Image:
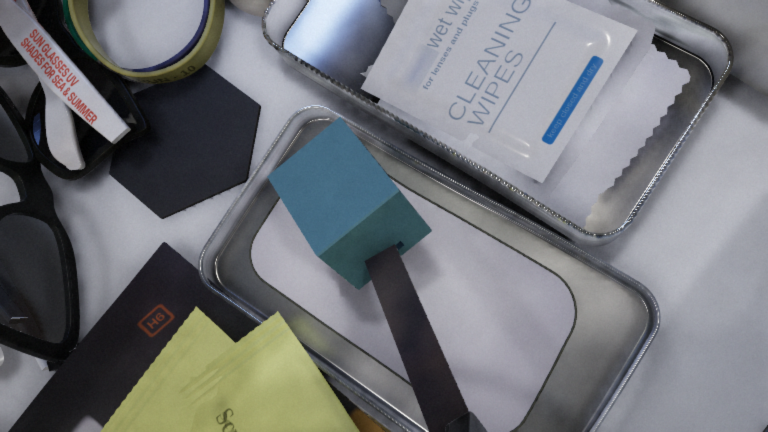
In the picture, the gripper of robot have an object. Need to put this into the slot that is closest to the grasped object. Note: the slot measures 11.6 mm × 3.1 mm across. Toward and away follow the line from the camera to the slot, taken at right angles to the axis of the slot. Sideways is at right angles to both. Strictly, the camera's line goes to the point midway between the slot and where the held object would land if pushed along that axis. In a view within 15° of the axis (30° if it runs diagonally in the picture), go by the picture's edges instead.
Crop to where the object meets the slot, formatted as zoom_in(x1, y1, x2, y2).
zoom_in(340, 200, 500, 360)
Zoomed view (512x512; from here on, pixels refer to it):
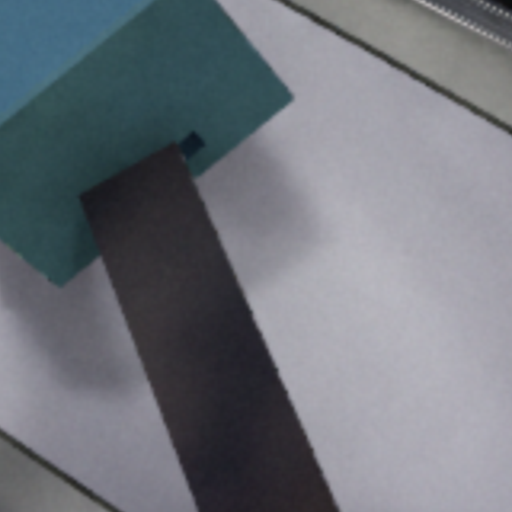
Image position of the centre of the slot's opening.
[152, 175]
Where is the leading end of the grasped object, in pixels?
[128, 171]
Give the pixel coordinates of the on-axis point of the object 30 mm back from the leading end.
[240, 436]
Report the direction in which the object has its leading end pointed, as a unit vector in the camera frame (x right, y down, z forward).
[-0.32, -0.71, 0.62]
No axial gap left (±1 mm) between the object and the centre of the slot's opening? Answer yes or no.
yes
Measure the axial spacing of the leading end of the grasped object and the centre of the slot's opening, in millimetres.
0 mm
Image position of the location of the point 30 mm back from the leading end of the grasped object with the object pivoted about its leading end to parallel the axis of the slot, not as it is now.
[296, 406]
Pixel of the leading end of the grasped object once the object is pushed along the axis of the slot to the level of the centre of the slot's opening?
[127, 168]
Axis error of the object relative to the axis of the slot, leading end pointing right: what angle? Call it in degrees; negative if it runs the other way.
10
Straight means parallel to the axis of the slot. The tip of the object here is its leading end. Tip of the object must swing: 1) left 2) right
1
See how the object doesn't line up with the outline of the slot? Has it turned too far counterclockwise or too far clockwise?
clockwise
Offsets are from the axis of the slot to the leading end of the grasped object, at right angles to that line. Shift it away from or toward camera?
Away
